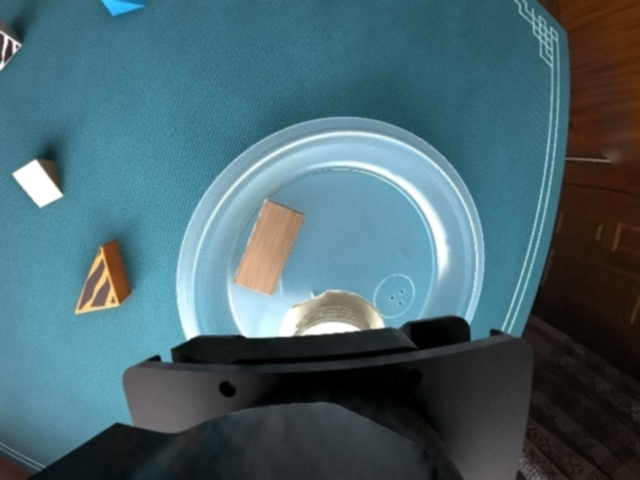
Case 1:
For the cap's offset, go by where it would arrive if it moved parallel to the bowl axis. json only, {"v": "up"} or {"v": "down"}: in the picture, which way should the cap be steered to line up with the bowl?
{"v": "up"}

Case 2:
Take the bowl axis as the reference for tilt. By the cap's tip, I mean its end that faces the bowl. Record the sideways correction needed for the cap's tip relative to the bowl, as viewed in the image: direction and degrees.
Left, 16°

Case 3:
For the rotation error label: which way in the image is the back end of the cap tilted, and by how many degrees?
Left, 16°

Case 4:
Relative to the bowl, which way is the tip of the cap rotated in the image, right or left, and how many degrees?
Right, 16 degrees

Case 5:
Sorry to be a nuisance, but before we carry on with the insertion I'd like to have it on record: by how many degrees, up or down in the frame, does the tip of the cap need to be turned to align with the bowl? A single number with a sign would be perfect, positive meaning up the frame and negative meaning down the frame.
-2°

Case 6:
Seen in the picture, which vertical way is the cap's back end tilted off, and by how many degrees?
Down, 2°

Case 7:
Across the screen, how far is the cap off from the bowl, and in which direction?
24 mm to the left

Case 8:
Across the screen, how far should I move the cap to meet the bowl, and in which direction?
24 mm to the right

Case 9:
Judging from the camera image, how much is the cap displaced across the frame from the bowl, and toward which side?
24 mm toward the left
